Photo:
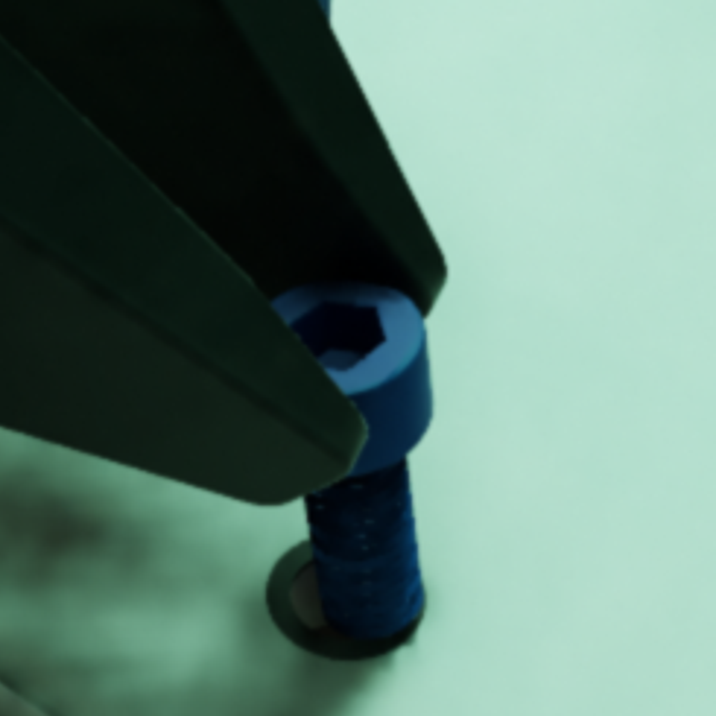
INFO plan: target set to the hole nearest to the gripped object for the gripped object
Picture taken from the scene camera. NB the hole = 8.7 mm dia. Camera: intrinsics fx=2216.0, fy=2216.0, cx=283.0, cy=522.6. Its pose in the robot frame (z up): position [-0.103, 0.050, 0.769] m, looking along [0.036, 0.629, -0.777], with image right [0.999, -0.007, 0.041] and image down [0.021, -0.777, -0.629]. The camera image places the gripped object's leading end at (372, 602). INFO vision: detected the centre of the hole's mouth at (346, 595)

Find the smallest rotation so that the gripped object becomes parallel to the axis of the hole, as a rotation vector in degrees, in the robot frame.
[5, 9, 0]
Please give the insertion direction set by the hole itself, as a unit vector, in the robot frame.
[0.00, 0.00, -1.00]
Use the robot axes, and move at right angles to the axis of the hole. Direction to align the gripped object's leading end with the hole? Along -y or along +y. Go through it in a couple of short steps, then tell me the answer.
Move right ≈ -2.2 mm, along [0.99, -0.12, 0.00]
Move to the far side ≈ 1.2 mm, along [0.12, 0.99, 0.00]
y: -2.2 × -0.12 + 1.2 × 0.99 = 1.5 mm
Answer: +y
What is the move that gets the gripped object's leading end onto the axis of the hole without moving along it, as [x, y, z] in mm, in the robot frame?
[-2.0, 1.4, 0.0]
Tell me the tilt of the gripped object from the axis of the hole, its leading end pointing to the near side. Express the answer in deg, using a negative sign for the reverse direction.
4
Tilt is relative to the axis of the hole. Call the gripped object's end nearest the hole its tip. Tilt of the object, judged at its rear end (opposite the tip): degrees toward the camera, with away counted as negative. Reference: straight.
-4°
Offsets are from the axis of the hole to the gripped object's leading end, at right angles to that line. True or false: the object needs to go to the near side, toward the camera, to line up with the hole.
False
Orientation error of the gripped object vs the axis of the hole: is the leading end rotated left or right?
Right
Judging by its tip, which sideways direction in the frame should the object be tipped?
Left
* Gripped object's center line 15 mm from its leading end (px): (353, 469)
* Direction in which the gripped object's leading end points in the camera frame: [0.12, 0.69, 0.72]
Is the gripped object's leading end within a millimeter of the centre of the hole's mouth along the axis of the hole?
Yes
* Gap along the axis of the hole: 0.9 mm
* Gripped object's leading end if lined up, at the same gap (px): (346, 588)
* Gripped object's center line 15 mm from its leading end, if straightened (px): (387, 480)
